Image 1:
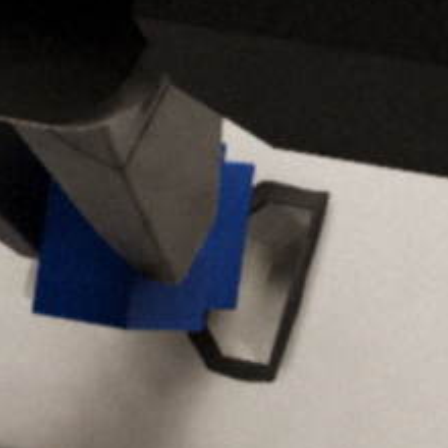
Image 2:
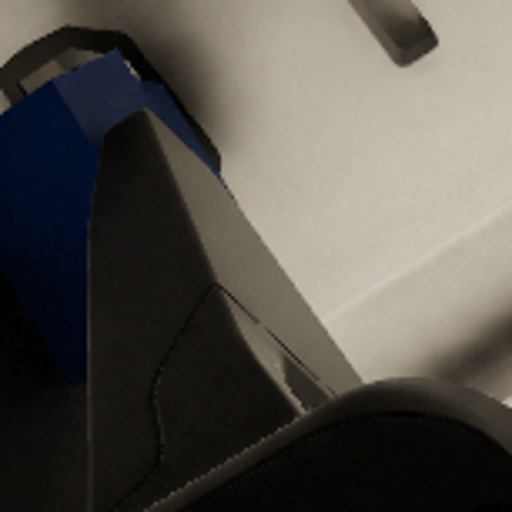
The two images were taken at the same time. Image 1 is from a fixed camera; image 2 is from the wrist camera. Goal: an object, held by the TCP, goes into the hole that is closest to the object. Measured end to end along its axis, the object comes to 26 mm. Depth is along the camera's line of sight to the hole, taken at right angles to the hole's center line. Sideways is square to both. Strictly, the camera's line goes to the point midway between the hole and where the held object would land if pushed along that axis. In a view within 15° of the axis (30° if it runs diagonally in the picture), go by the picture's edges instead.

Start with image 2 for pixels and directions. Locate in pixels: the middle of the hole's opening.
[118, 134]

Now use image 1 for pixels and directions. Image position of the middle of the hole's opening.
[253, 279]

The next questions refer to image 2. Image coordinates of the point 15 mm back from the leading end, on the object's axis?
[107, 204]

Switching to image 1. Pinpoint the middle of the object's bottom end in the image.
[214, 231]

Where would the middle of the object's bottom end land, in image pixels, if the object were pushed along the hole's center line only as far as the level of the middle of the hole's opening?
[235, 244]

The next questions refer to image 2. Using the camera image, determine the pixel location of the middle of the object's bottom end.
[164, 167]

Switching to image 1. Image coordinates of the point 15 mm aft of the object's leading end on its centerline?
[143, 228]

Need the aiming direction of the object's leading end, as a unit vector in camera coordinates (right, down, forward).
[0.52, 0.06, 0.85]

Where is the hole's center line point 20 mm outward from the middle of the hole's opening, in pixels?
[167, 227]

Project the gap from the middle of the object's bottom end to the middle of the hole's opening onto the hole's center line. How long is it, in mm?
4.9 mm

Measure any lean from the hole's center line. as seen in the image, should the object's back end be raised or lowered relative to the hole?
it should be raised.

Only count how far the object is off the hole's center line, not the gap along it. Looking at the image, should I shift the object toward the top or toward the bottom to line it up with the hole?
Shift it toward the bottom of the image.

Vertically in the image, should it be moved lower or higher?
Lower

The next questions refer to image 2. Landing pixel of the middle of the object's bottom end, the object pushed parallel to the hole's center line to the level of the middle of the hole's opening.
[172, 145]

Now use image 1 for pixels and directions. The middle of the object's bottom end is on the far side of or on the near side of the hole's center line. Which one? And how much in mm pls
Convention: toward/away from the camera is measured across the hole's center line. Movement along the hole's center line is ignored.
4.5 mm to the far side

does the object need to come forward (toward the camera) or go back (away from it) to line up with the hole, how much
forward, 4.5 mm
